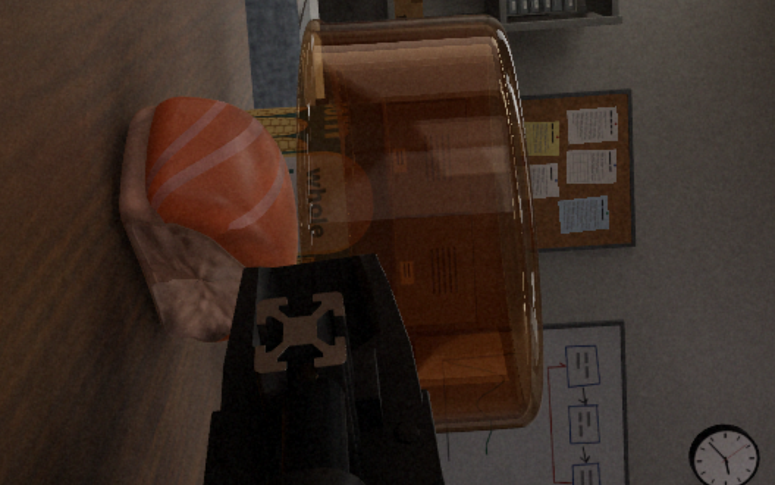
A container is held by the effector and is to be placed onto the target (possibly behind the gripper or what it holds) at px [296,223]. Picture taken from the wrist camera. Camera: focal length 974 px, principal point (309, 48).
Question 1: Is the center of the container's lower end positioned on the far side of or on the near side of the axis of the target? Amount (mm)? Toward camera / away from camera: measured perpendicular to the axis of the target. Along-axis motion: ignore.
Unclear from this view: probably between 15 mm to the near side and 5 mm to the far side. A closer look or another angle would help.

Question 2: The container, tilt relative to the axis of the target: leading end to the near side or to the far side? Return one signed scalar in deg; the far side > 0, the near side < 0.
+5

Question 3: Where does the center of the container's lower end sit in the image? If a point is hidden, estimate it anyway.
(328, 223)

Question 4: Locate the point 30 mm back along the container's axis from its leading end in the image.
(475, 214)

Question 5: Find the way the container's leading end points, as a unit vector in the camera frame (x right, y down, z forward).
[-0.99, 0.08, 0.12]

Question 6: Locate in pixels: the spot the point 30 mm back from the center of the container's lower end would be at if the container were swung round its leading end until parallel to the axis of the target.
(474, 214)

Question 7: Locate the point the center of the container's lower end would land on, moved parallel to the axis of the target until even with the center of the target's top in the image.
(295, 225)
